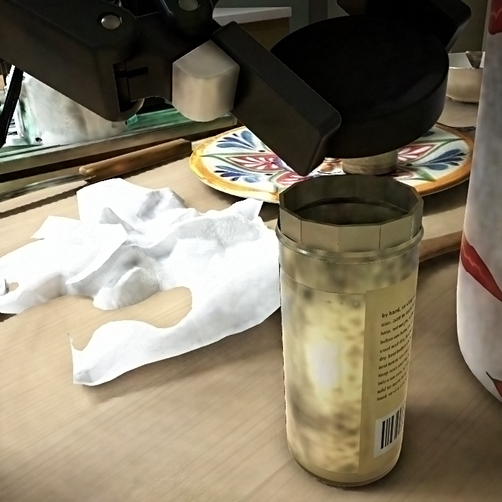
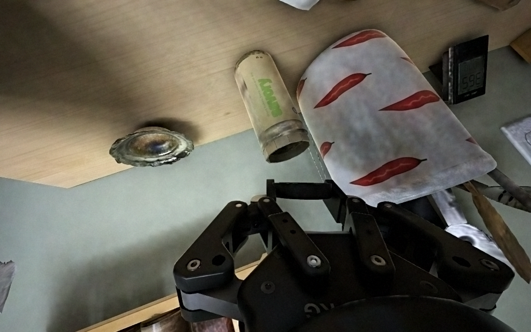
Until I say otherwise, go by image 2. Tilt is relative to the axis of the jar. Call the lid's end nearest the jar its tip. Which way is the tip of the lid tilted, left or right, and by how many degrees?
Right, 23 degrees
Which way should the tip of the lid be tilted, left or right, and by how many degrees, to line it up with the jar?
Left, 23 degrees
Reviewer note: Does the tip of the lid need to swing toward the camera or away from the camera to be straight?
The tip needs to swing 9° away from the camera.
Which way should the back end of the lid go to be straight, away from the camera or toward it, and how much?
Toward the camera, 9 degrees.
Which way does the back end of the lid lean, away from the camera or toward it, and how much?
Away from the camera, 9 degrees.
